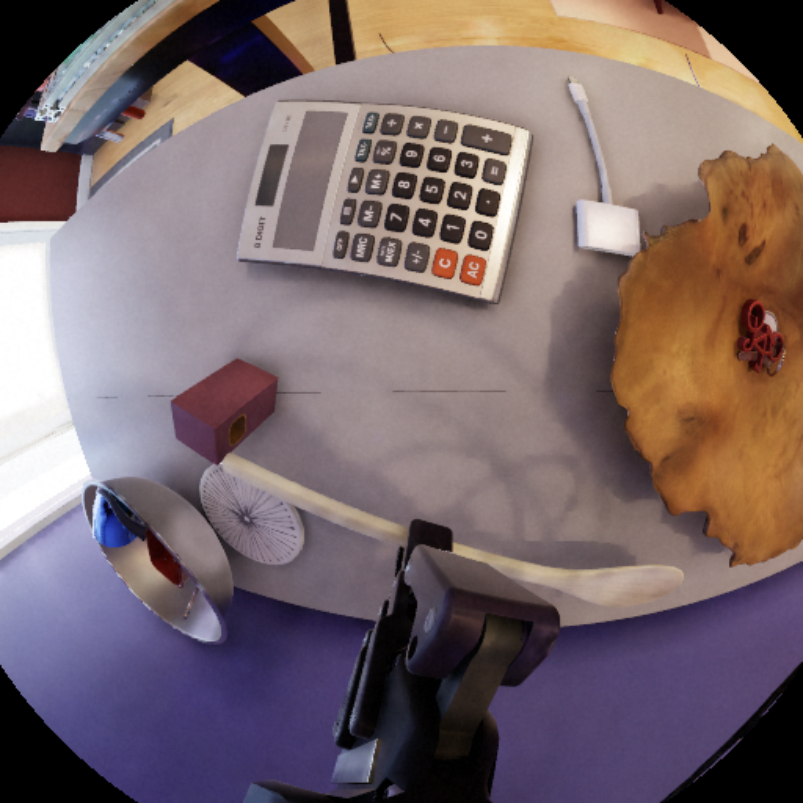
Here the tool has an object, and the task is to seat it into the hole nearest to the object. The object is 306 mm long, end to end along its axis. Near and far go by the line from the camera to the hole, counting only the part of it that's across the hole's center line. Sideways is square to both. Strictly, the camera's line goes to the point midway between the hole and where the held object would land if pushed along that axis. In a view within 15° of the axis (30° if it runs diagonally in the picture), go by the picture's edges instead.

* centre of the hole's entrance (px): (237, 430)
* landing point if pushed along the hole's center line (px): (217, 455)
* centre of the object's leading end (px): (226, 461)
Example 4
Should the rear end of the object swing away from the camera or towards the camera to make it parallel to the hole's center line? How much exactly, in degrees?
towards, 1°
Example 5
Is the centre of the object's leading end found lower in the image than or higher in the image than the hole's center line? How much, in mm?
lower, 18.3 mm
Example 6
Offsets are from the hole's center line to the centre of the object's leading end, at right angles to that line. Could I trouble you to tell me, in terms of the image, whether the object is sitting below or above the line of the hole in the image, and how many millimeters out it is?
Below, 18.3 mm
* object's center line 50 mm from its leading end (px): (310, 498)
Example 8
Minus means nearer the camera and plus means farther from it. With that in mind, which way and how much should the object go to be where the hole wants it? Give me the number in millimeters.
+7.5 mm
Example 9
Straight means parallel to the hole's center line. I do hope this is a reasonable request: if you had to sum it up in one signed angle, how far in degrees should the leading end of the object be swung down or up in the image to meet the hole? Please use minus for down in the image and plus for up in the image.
+5°
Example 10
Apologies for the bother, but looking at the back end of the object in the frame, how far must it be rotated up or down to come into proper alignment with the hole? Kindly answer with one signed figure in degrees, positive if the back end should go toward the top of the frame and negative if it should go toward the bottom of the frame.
-5°
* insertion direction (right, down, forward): [-0.91, -0.40, 0.06]
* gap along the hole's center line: 6.6 mm
